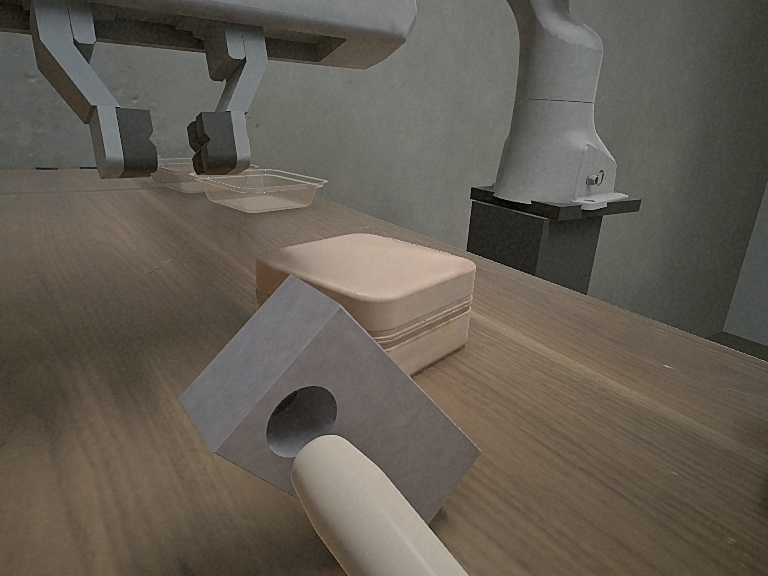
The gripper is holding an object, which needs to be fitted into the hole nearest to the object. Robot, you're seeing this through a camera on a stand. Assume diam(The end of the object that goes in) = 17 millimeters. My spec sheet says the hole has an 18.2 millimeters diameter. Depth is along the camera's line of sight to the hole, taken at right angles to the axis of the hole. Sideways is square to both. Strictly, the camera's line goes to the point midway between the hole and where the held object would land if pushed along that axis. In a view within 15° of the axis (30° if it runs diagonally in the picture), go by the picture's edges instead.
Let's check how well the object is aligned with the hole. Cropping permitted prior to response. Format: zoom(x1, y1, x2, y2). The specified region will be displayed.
zoom(170, 266, 480, 576)
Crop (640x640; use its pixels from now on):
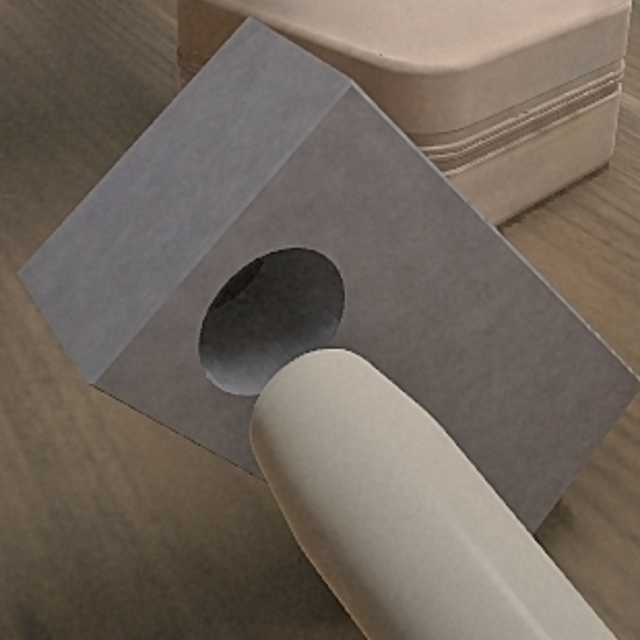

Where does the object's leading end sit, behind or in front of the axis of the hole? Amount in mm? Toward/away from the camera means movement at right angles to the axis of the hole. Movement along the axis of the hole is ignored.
2.3 mm behind

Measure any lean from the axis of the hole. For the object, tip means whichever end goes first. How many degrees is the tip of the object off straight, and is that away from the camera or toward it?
5°, toward the camera

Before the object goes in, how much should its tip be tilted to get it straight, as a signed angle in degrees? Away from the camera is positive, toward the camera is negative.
+5°
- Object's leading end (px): (300, 393)
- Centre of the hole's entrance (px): (274, 322)
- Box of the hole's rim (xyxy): [198, 248, 345, 395]
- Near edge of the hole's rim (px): (232, 275)
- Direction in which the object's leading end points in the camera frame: [-0.58, -0.40, 0.71]
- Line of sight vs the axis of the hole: 43°
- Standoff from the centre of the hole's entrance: 8.2 mm
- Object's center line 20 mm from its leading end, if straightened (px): (406, 511)
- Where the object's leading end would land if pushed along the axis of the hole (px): (264, 353)
